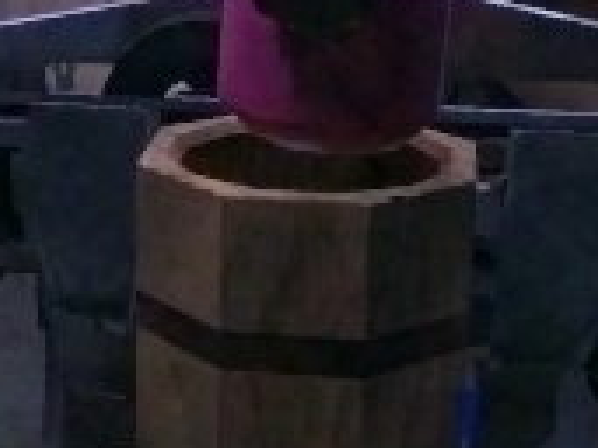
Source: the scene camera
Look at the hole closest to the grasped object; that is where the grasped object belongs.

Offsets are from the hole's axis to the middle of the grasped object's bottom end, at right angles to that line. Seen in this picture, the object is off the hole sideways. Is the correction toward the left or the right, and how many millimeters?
Toward the left, 2 mm
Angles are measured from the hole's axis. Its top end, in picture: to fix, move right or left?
left
